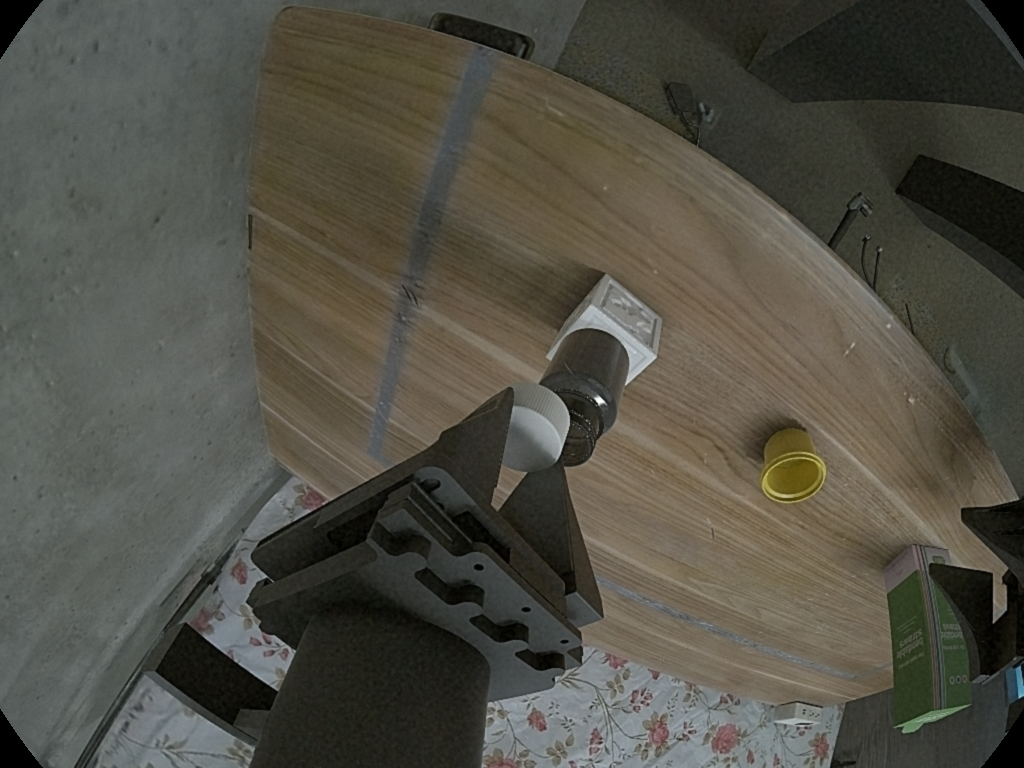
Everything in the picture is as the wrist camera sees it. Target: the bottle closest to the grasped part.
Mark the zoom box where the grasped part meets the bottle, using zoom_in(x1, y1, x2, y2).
zoom_in(440, 280, 650, 490)
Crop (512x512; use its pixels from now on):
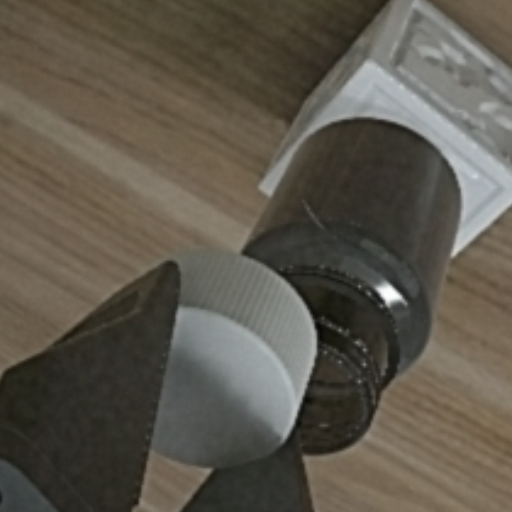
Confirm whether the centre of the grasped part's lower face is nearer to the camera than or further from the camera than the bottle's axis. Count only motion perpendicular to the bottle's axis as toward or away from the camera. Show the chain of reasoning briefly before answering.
Leading end at [219, 331], bottle at [291, 400]
Gap along the axis ≈ 4.2 mm
Pushed straight on, it lands at [227, 318]
Its miss has a component of 47.9 px nearer to the camera
Scale that way ≈ 3.56 px/mm
Offset = 47.9 / 3.56 = 13.5 mm
Final answer: nearer
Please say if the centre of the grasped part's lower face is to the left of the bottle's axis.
yes
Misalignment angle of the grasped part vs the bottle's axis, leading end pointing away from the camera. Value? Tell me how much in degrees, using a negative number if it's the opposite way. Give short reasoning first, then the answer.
Leading end at [219, 331]
10 mm back along its center line: [205, 364]
If it were straight, that would be at [201, 366]
The difference has a component of 3.3 px nearer to the camera
At about 3.73 px/mm, that's 3.3 / 3.73 = 0.9 mm
Its tail end leans asin(0.9 / 10) = 5° that way, so its leading end points further from the camera
Final answer: +5
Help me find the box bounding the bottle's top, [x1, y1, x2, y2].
[213, 337, 372, 457]
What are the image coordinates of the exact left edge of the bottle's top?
[216, 365]
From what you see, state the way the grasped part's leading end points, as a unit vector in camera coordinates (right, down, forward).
[0.30, -0.53, 0.79]
